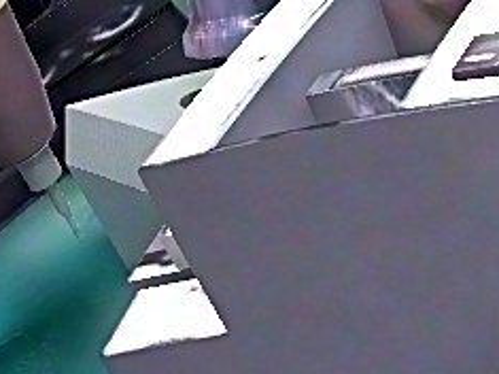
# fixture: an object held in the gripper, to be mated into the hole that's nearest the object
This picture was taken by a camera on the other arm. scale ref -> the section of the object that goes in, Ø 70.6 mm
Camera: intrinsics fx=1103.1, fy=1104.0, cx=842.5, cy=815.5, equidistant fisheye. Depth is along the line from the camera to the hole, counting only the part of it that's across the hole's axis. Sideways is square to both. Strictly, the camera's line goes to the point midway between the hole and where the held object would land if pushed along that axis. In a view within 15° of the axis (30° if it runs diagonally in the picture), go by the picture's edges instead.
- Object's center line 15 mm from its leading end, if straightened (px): [258, 12]
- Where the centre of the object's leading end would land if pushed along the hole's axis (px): [249, 102]
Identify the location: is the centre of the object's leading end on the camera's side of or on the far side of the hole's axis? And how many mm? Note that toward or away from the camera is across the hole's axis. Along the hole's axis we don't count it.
Unclear from this view: probably between 23.0 mm to the camera's side and 4.0 mm to the camera's side. A closer look or another angle would help.
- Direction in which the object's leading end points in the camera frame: [-0.12, 0.64, 0.76]
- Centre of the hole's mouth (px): [247, 97]
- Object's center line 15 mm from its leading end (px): [253, 13]
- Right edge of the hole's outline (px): [315, 95]
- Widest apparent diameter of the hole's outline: 136 px
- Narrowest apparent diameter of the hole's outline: 33 px
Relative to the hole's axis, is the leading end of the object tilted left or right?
Right
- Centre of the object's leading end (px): [255, 41]
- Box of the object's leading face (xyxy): [185, 25, 325, 59]
